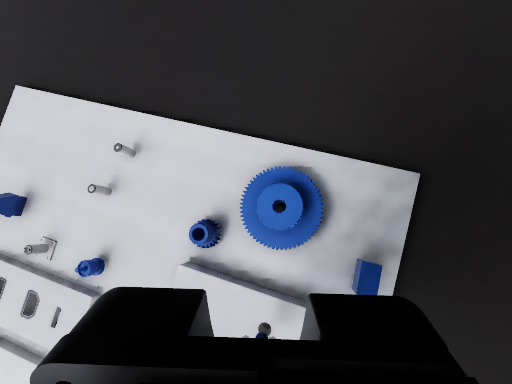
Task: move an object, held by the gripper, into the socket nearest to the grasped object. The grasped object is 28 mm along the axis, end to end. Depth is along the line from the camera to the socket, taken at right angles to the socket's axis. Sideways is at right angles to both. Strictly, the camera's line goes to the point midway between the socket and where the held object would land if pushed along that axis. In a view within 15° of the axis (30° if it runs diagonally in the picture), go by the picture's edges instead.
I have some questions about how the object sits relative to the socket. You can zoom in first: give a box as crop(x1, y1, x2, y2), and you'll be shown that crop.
crop(220, 280, 320, 380)
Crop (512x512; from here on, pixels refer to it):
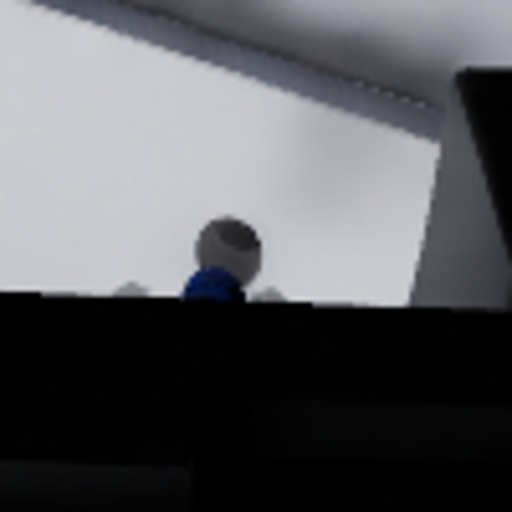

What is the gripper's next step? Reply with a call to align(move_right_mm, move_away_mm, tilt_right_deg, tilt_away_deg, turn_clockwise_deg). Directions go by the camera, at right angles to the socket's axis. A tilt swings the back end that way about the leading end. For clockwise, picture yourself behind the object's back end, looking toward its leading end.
align(-0.4, 0.1, -3, 8, 0)

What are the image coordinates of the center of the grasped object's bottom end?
[213, 302]

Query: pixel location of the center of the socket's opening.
[229, 253]

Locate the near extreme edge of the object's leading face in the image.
[226, 268]

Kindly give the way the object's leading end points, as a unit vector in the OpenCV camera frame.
[0.08, 0.24, 0.97]

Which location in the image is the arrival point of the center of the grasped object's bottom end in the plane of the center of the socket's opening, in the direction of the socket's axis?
[232, 254]

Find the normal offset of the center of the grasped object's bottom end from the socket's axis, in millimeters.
0.4 mm
